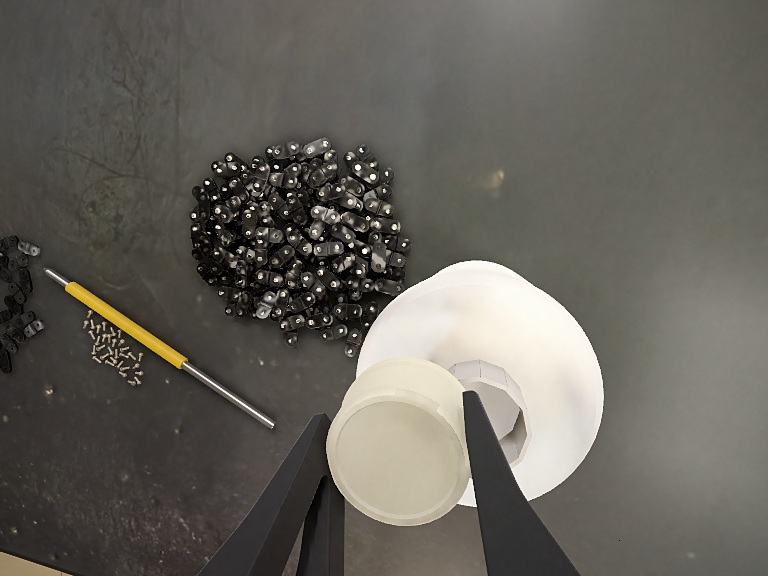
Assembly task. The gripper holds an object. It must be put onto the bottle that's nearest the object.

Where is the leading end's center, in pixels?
(408, 419)
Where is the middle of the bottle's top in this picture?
(476, 428)
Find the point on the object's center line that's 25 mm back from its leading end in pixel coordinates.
(395, 460)
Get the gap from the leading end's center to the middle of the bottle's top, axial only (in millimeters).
4.0 mm
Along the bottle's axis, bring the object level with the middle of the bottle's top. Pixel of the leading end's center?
(410, 414)
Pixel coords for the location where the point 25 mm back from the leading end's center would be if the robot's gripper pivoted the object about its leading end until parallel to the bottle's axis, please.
(394, 457)
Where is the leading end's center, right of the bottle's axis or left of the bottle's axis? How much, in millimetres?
Left, 20.5 mm
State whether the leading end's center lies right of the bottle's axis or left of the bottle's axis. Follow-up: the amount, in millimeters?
Left, 20.5 mm
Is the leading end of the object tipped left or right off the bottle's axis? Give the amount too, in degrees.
Left, 1°
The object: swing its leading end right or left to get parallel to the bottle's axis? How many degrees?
Right, 1°
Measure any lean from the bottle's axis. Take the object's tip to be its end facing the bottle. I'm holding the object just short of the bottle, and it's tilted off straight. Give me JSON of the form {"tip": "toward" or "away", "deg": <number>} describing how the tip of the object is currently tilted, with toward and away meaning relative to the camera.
{"tip": "toward", "deg": 2}
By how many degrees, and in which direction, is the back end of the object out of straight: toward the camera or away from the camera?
2°, away from the camera
